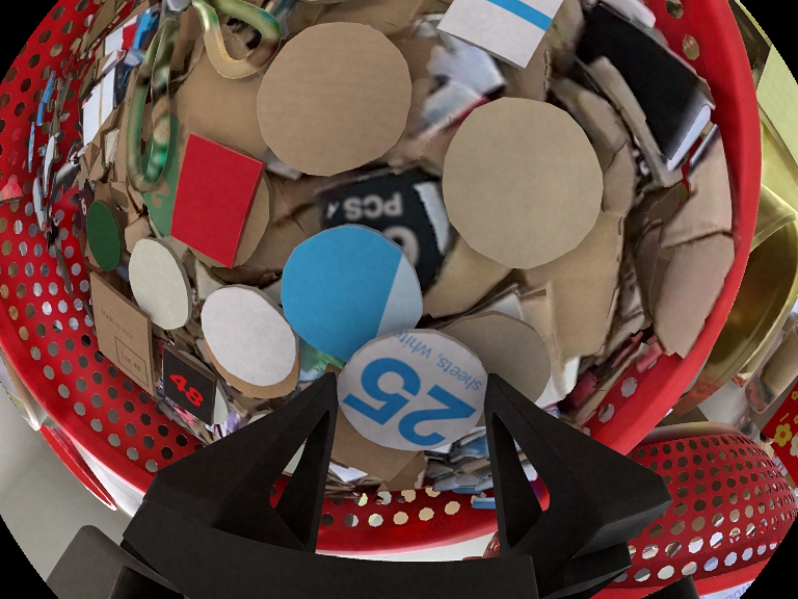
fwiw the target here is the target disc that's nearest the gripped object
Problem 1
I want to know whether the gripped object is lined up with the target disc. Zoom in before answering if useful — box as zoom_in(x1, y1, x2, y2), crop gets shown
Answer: zoom_in(170, 159, 610, 599)
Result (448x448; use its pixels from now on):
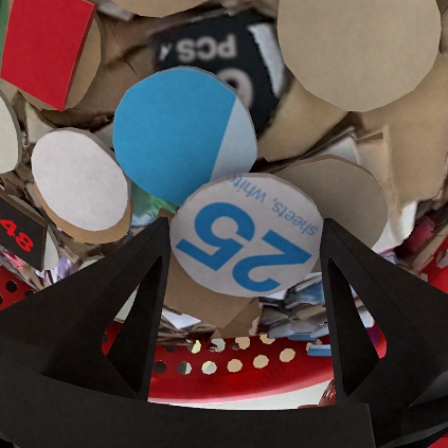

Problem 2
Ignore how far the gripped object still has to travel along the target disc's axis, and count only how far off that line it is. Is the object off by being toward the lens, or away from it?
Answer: Away from the lens, 3 mm.

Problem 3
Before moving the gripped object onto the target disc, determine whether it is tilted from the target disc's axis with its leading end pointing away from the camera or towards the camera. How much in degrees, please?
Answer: Away, 5.0 degrees

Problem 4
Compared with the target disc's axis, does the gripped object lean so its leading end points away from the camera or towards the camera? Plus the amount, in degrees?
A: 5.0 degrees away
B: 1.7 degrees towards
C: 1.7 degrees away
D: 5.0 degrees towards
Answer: A

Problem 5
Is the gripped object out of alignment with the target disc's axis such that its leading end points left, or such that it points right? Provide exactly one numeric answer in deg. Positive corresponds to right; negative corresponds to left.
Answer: -5.6

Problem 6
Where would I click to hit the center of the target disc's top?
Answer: [318, 225]

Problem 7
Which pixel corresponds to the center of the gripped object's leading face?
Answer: [246, 239]

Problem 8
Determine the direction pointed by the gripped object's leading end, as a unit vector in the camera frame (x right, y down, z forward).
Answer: [0.03, -0.32, 0.95]

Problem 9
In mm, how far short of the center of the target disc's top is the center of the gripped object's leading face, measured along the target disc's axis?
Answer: 4 mm

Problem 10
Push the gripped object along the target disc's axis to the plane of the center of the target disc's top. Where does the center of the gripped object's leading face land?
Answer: [247, 232]
